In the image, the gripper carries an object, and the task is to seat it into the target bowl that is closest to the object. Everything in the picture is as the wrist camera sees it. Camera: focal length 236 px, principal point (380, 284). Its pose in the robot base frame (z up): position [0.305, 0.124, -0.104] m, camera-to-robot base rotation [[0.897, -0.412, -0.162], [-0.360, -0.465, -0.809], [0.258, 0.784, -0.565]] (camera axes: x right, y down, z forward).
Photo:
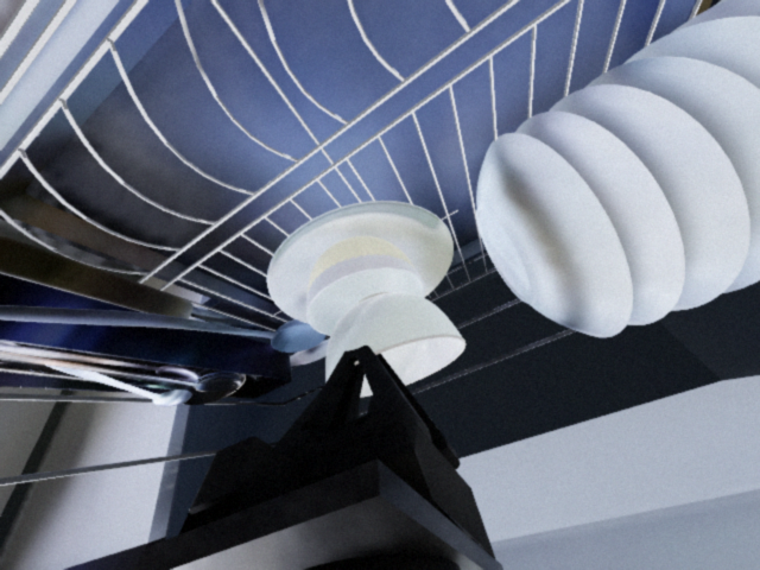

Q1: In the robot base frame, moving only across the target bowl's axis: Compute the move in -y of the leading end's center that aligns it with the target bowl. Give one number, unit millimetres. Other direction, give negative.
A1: -3
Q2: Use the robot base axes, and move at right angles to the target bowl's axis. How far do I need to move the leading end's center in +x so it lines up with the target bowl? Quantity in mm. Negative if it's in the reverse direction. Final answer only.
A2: -7
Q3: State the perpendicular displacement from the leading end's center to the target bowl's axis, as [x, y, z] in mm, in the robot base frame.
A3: [-6.8, 2.8, 0.0]
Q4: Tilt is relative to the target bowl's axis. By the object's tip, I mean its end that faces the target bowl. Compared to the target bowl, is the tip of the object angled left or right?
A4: Left.
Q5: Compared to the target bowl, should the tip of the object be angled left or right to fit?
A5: Right.
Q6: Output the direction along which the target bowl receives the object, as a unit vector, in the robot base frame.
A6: [0.00, 0.00, -1.00]
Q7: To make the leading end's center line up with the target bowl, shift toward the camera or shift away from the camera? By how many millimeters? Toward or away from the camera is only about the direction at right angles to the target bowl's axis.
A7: Hard to tell from this view: probably between 8 mm toward and 2 mm away. A closer look or another angle would help.
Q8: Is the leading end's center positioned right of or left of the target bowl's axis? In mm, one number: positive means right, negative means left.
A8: 7
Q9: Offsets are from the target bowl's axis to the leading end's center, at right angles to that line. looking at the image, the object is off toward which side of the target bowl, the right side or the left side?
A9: the right side
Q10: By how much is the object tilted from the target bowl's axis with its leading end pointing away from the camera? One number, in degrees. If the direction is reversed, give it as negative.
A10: 0
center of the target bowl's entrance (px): (368, 307)
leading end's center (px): (376, 307)
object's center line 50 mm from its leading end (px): (393, 357)
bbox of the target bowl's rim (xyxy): [309, 269, 422, 334]
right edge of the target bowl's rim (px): (423, 291)
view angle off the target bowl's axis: 60°
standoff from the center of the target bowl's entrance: 2 mm
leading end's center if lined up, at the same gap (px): (369, 309)
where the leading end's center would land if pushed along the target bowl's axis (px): (376, 305)
